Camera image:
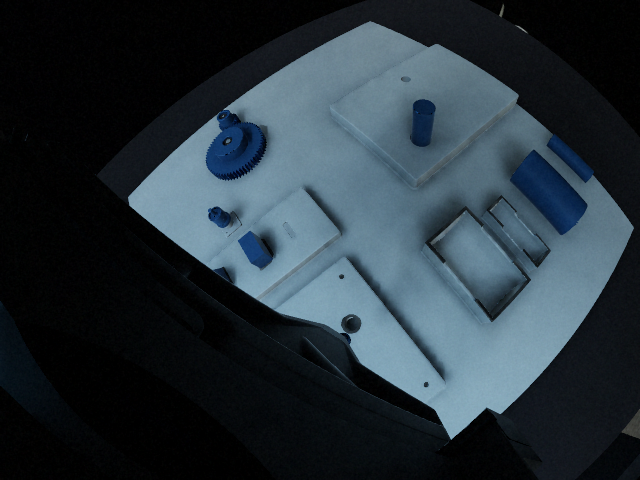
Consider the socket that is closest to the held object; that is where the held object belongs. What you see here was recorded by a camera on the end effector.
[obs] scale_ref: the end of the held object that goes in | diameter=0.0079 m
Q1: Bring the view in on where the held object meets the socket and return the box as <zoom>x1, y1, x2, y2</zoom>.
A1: <zoom>300, 300, 400, 400</zoom>
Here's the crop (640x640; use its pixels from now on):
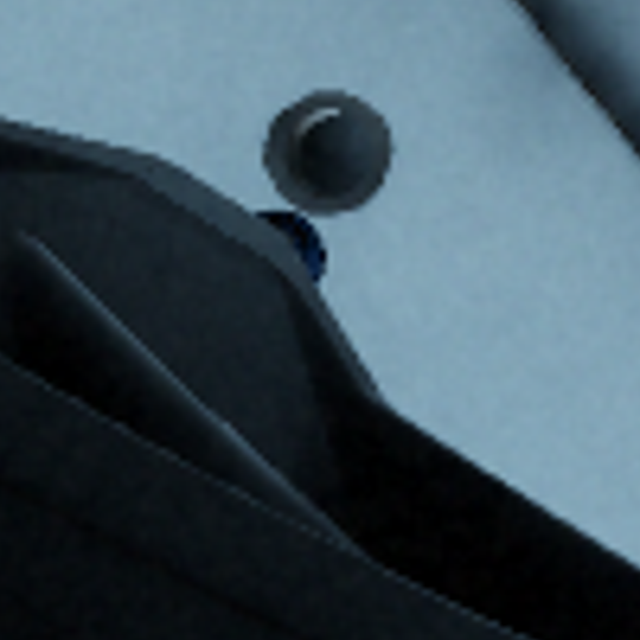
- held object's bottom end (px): [281, 257]
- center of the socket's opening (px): [328, 153]
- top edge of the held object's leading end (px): [279, 208]
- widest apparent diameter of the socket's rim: 89 px
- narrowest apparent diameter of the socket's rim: 87 px
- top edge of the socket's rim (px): [327, 109]

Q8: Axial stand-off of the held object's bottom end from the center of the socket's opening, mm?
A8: Can't tell exactly from nearly end-on: about 30 to 49 mm. A side view would settle it.
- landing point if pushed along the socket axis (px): [333, 243]

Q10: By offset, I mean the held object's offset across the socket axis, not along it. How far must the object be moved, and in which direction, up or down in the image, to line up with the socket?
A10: 9.0 mm up

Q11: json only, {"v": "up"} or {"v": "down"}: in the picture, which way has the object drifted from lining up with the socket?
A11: {"v": "down"}

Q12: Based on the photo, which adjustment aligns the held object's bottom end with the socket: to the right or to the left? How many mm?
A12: left, 0.5 mm

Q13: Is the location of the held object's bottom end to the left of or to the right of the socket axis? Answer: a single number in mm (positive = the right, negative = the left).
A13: 0.5
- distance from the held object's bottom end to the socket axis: 9.0 mm
